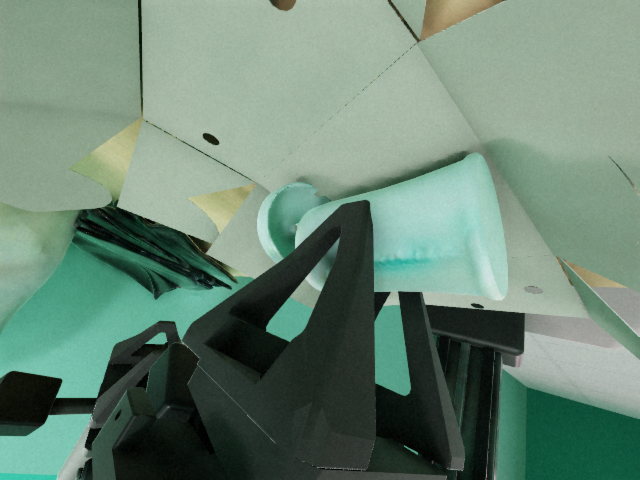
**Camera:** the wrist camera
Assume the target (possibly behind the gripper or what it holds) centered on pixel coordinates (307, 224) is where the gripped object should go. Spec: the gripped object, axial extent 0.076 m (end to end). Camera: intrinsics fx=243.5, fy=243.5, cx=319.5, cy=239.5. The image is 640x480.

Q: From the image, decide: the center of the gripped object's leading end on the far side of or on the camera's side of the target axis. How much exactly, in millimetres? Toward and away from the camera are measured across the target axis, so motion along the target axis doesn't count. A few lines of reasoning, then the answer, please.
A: Leading end at [327, 248], target at [307, 224]
Gap along the axis ≈ 9.8 mm
Pushed straight in, it lands at [316, 250]
Its miss has a component of 2.8 px away from the camera
Scale that way ≈ 1.41 px/mm
Offset = 2.8 / 1.41 = 2.0 mm
Final answer: far side, 2.0 mm

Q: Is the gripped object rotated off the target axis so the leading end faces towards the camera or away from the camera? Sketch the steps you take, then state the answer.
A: If it were straight, the gripped object would be seen about 38° from end-on
It's seen about 49° from end-on
Its tail end leans 49 - 38 = 11° away from the camera, so its leading end points towards the camera
Final answer: towards
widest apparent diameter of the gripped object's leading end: 86 px
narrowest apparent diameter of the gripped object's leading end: 56 px
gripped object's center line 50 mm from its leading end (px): [417, 235]
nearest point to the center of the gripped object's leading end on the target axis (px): [317, 221]
